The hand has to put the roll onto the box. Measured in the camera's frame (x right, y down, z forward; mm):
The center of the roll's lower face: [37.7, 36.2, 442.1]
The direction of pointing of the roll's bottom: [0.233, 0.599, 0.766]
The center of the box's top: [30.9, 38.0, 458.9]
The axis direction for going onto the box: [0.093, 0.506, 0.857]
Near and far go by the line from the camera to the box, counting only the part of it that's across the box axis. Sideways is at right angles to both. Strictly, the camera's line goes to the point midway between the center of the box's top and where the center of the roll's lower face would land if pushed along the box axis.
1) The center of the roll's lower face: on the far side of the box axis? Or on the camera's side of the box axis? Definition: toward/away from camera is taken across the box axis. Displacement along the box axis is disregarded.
camera's side
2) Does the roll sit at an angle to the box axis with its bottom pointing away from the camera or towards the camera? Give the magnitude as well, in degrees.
towards, 7°
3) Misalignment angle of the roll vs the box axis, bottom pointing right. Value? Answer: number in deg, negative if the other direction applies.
8
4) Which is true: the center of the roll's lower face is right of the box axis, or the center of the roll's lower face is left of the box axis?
right
